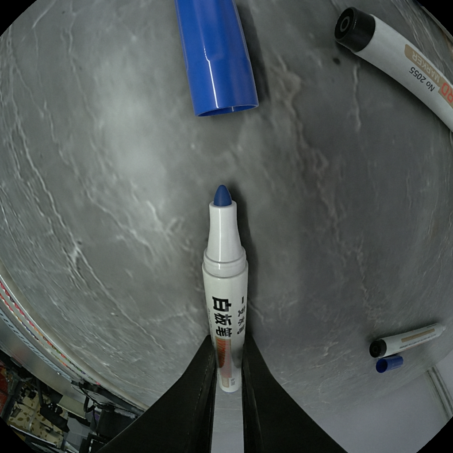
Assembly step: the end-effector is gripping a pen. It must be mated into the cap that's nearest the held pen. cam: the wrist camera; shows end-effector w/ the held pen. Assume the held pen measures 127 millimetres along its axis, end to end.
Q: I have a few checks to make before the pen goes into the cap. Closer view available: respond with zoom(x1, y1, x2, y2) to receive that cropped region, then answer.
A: zoom(100, 60, 310, 270)
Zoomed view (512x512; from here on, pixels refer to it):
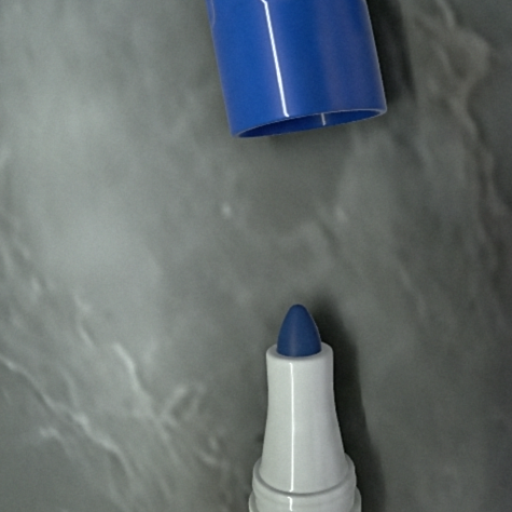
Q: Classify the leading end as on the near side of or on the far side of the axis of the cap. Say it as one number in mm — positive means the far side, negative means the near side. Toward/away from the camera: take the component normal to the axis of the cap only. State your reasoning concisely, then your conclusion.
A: Leading end at (297, 304), cap at (309, 123)
Gap along the axis ≈ 17.3 mm
Pushed straight in, it lands at (265, 133)
Its miss has a component of 2.1 px to the far side
Scale that way ≈ 1.01 px/mm
Offset = 2.1 / 1.01 = 2.1 mm
Answer: 2.1
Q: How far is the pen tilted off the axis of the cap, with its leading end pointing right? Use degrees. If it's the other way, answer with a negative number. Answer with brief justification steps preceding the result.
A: Leading end at (297, 304)
20 mm back along its center line: (303, 472)
If it were straight, that would be at (328, 468)
The difference has a component of 24.5 px left
At about 8.5 px/mm, that's 24.5 / 8.5 = 2.9 mm
Its rear end leans asin(2.9 / 20) = 8° that way, so its leading end points right
Answer: 8
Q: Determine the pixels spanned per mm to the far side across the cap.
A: 1.2
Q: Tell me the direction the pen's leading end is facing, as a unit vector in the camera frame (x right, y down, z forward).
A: [-0.03, -0.90, -0.44]
